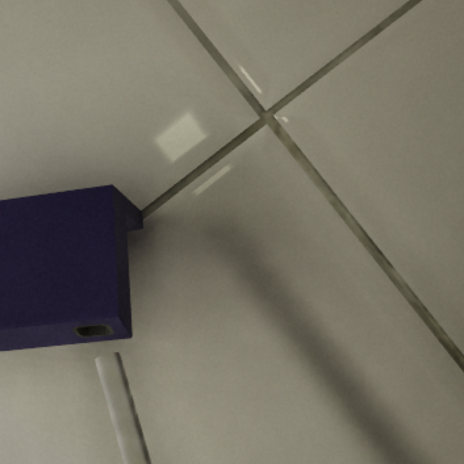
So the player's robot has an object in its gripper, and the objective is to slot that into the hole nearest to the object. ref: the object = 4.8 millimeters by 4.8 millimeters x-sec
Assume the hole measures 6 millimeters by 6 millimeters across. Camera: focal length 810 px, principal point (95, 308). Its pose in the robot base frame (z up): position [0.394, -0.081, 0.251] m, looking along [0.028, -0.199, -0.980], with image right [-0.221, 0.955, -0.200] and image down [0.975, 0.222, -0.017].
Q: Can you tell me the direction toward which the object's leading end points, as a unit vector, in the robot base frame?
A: [-0.79, -0.52, -0.34]
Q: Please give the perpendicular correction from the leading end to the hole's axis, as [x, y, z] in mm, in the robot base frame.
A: [0.0, -2.3, 2.3]
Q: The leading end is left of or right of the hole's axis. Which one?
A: Right
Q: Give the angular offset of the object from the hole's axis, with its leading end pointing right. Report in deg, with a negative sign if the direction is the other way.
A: -13
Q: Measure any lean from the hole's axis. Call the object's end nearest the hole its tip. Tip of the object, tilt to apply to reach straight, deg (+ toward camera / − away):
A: 5°
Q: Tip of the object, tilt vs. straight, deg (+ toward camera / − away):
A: -5°
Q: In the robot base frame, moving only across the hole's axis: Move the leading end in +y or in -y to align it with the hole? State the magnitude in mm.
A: -y, 2.3 mm
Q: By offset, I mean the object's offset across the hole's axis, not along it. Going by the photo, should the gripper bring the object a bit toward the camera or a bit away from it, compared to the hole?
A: A bit toward the camera, 1.9 mm.
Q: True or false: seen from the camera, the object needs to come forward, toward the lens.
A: True
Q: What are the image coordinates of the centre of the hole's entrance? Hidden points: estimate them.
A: (93, 330)
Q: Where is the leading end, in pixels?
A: (108, 358)
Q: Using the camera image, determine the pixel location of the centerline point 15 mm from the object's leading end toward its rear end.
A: (129, 432)
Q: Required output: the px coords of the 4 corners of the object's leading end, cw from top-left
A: (93, 358), (117, 350), (122, 358), (98, 366)
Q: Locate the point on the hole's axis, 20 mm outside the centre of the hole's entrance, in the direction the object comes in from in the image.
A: (97, 435)
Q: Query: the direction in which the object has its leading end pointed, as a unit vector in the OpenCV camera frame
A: [-0.25, -0.88, 0.41]
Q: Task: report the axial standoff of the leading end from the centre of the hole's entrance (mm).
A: 5.1 mm
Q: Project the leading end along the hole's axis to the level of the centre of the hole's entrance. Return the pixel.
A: (107, 333)
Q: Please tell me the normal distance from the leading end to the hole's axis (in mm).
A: 3.2 mm
